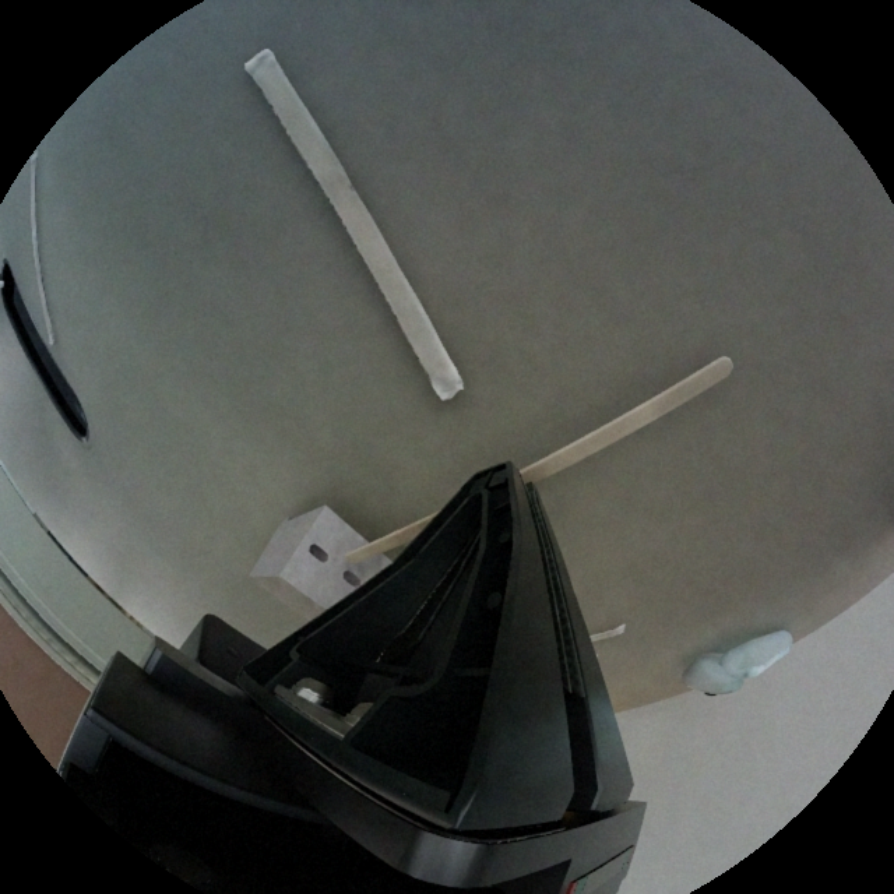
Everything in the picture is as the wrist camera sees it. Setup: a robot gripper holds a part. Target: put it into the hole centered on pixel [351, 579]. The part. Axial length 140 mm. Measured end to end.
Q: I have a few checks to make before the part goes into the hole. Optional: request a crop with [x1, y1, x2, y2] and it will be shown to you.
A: [280, 480, 420, 620]
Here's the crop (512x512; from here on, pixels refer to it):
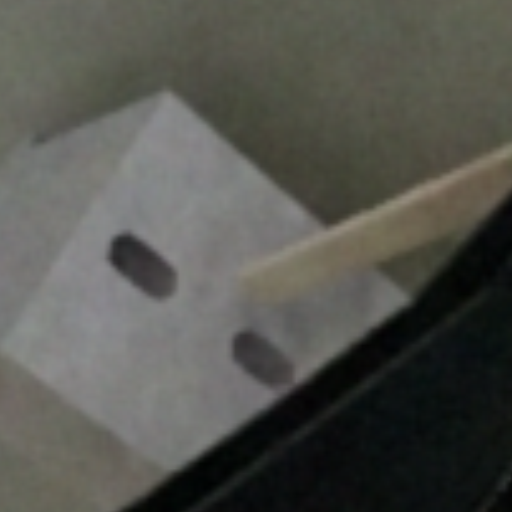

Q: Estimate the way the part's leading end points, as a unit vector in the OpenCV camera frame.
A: [-0.77, 0.46, 0.45]

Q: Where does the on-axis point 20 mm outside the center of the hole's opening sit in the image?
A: (365,355)

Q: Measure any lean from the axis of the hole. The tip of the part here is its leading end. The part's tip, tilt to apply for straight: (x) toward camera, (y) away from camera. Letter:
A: y

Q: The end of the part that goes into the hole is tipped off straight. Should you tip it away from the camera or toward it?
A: away

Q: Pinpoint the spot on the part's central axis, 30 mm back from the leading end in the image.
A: (439,206)

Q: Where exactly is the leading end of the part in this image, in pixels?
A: (246,291)

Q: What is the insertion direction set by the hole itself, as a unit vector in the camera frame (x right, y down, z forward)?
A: [-0.71, 0.32, 0.63]

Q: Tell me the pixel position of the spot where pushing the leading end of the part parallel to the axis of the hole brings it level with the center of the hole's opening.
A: (228,294)

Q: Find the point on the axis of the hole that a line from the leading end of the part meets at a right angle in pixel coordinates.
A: (282,360)

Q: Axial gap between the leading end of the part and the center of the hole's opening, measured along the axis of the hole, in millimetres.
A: 4.2 mm

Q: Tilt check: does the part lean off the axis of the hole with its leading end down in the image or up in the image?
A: down

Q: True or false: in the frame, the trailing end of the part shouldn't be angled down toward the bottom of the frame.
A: False

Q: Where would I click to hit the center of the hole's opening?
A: (263,361)

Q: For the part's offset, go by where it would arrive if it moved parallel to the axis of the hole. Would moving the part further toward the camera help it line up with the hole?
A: No

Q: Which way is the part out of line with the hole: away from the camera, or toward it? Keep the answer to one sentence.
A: It is out of line toward the camera.

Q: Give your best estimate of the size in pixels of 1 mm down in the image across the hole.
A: 9.0
